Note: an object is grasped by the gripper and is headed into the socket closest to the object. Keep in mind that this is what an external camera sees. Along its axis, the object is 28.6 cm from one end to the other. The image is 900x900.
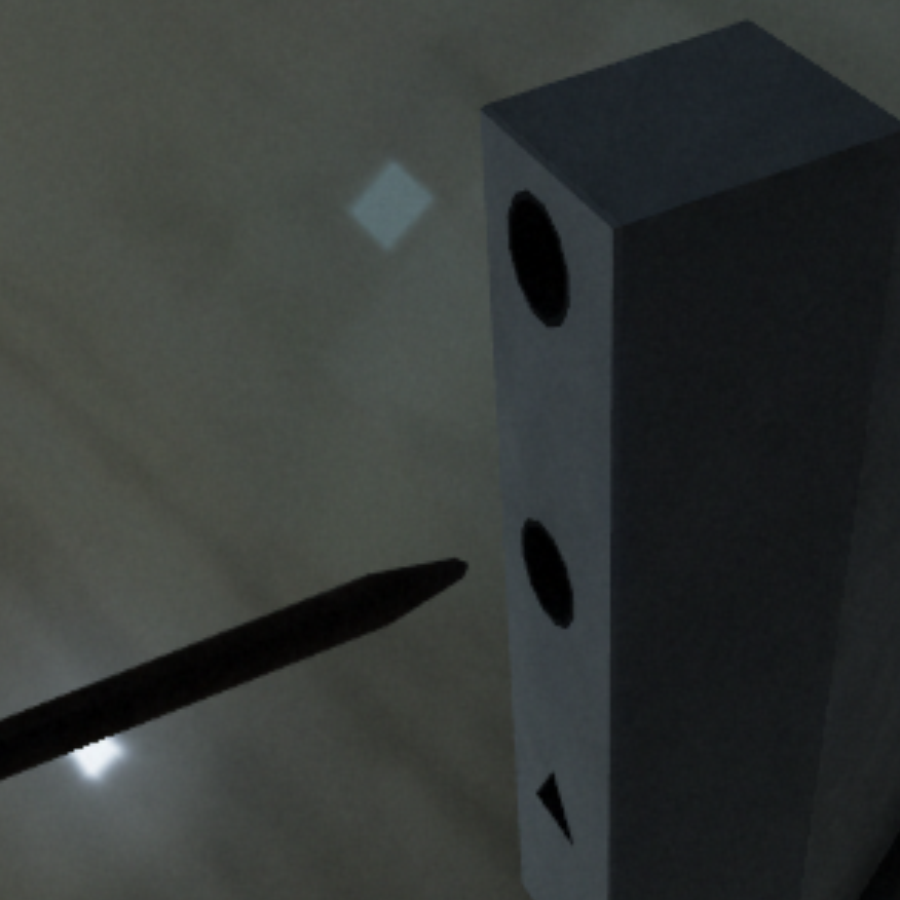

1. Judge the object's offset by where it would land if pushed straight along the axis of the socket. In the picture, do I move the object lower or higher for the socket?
Move it lower in the picture.
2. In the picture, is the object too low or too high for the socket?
It's too high in the picture.
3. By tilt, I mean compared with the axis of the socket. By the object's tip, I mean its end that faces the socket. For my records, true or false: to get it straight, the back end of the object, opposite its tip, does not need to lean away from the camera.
True
